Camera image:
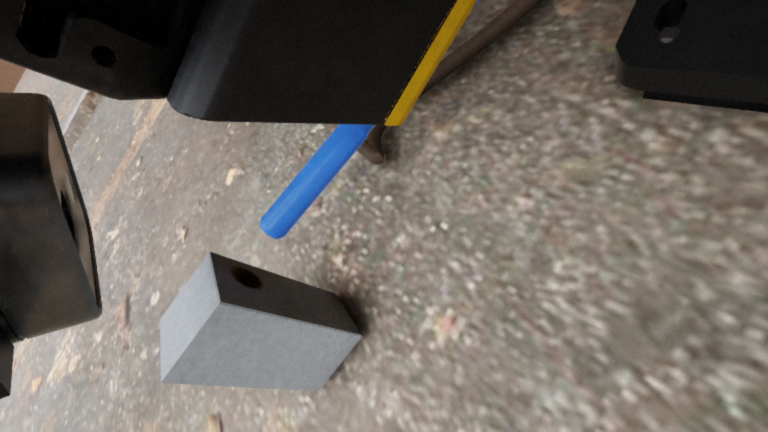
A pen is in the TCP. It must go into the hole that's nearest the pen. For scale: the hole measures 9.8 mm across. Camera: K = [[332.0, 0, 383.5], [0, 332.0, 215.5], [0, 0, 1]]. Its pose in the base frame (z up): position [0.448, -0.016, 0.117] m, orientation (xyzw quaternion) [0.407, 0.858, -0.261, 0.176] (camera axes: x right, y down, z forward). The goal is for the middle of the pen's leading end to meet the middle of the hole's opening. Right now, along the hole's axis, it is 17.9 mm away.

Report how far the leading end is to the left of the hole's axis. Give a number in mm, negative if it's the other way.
2.9

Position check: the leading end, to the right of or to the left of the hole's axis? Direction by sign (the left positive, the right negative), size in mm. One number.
2.9

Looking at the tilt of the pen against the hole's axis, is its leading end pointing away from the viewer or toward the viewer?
toward

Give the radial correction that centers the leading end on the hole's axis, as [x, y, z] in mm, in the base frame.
[0.0, -0.2, -4.0]

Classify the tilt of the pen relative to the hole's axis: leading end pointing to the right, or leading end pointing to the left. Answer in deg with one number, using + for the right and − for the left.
-3

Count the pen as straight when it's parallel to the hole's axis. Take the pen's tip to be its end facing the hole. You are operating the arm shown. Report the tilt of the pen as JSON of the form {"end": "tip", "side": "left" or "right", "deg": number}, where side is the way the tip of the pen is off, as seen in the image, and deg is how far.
{"end": "tip", "side": "left", "deg": 3}

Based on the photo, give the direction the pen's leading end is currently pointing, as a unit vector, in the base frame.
[1.00, -0.01, 0.07]

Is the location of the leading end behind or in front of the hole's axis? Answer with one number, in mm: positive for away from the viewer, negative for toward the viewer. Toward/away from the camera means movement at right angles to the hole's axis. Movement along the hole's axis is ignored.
-2.7

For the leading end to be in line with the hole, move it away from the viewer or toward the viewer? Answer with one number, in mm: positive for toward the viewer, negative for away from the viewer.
-2.7

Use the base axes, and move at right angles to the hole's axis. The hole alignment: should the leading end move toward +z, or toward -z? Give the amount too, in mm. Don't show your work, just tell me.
-z, 4.0 mm

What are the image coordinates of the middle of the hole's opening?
(247, 277)

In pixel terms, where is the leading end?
(269, 232)

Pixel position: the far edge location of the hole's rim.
(251, 272)

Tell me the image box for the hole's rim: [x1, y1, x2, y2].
[232, 268, 260, 288]

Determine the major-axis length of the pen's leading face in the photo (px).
28 px

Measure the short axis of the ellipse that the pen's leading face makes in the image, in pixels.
8 px

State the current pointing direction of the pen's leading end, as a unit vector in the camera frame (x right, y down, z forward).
[-0.64, 0.76, 0.04]

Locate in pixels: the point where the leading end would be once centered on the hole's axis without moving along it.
(278, 235)

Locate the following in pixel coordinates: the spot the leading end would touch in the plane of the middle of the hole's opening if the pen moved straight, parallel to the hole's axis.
(236, 276)
